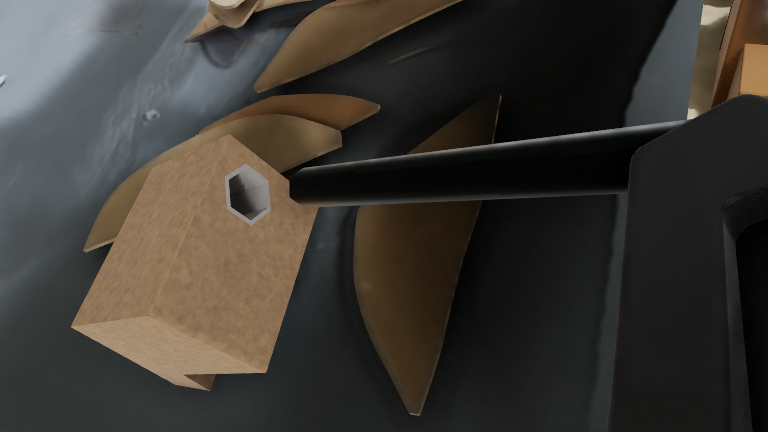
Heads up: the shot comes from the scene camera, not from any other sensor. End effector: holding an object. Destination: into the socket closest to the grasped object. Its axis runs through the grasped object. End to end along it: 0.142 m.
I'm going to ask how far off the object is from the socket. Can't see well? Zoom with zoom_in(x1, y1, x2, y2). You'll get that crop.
zoom_in(210, 90, 450, 330)
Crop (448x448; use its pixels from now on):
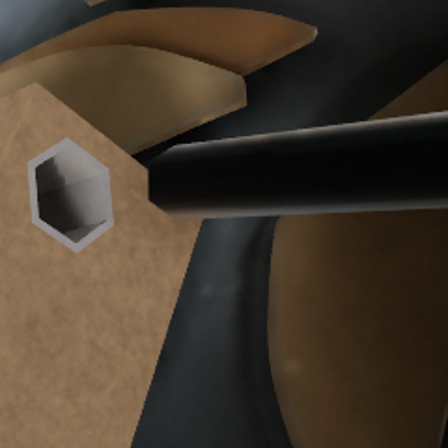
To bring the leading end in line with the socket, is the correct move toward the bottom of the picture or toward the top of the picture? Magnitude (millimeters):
Up, 2 mm
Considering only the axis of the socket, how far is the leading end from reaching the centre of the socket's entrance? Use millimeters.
13 mm
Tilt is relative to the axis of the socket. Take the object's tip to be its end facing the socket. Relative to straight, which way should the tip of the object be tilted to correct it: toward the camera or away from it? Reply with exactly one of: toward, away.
toward
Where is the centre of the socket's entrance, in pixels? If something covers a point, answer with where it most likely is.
(71, 194)
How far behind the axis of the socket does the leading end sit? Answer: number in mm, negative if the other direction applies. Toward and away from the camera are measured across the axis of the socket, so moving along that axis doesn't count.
4
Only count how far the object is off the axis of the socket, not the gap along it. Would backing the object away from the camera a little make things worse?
Yes
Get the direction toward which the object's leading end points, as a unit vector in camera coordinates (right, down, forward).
[-0.71, 0.02, 0.71]
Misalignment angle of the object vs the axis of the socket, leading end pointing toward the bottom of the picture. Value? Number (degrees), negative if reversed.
-7
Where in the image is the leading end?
(171, 182)
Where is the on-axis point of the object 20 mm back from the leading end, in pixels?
(283, 173)
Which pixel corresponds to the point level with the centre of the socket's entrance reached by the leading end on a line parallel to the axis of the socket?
(102, 204)
